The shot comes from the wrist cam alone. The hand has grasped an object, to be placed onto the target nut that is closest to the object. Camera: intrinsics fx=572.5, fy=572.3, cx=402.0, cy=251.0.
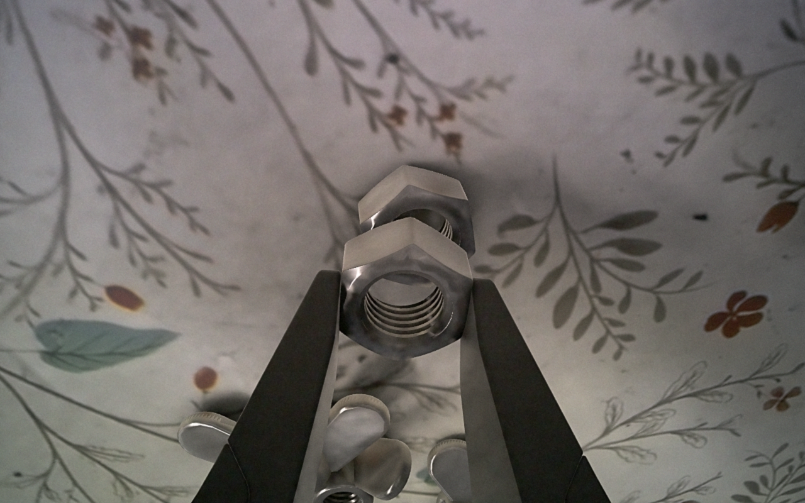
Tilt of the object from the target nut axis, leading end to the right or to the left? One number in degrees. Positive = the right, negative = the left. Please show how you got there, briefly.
Leading end at (402, 272)
10 mm back along its center line: (404, 303)
If it were straight, that would be at (408, 304)
The difference has a component of 4.3 px to the left
At about 5.55 px/mm, that's 4.3 / 5.55 = 0.8 mm
Its rear end leans asin(0.8 / 10) = 5° that way, so its leading end points to the right
Answer: 5

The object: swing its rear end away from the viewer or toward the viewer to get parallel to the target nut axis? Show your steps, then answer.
If it were straight, the object would be seen about 35° from end-on
It's seen about 34° from end-on
Its rear end leans 35 - 34 = 1° toward the viewer, so its leading end points away from the viewer
Answer: Away
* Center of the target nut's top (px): (420, 242)
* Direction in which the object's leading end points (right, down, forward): [-0.03, -0.53, 0.85]
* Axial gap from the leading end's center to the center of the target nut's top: 10.1 mm
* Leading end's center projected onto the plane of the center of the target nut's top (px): (397, 245)
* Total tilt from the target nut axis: 5°
